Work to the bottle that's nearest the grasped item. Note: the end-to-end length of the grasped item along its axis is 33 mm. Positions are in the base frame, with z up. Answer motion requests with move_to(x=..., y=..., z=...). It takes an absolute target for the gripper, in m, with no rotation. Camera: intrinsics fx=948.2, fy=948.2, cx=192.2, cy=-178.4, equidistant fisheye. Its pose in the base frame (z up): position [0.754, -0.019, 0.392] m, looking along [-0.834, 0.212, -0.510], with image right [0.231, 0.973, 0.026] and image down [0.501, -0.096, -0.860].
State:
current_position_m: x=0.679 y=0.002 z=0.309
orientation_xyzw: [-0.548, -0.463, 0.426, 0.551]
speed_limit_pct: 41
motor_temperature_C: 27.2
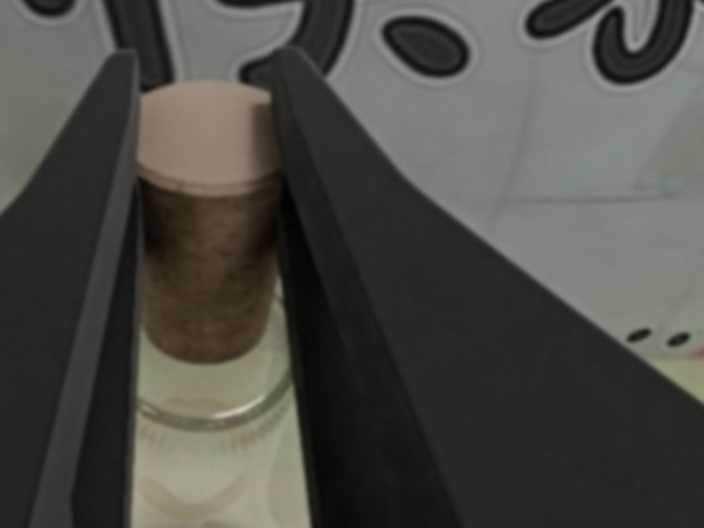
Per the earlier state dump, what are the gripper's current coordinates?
x=0.679 y=0.002 z=0.309
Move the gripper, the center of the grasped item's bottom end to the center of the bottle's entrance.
move_to(x=0.680, y=0.002, z=0.306)
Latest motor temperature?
27.2 C
